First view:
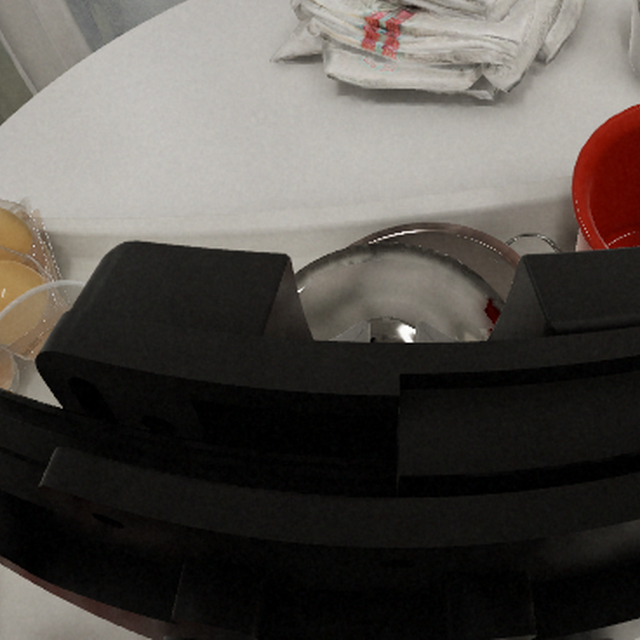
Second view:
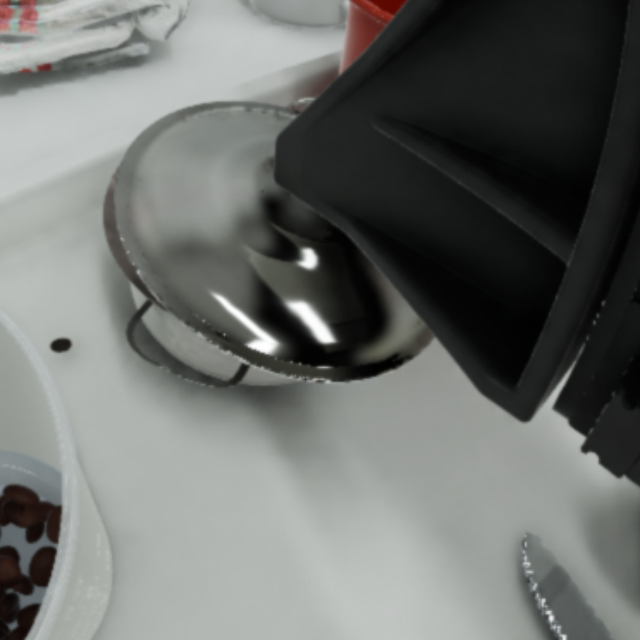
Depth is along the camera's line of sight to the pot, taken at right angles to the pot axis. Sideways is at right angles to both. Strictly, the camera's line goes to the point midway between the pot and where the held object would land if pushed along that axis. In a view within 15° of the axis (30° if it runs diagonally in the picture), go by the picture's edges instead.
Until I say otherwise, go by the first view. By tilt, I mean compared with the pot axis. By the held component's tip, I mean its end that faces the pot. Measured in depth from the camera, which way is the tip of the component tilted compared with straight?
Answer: Away from the camera
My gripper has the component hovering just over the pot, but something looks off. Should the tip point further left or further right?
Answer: Further right.
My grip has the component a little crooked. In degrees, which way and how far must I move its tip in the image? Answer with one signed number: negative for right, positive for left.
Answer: -7°
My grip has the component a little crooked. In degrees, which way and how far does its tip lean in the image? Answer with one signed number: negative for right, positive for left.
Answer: 7°
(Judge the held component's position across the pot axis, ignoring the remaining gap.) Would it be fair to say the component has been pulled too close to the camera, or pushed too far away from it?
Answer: pulled
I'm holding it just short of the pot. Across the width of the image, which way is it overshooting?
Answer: To the left.
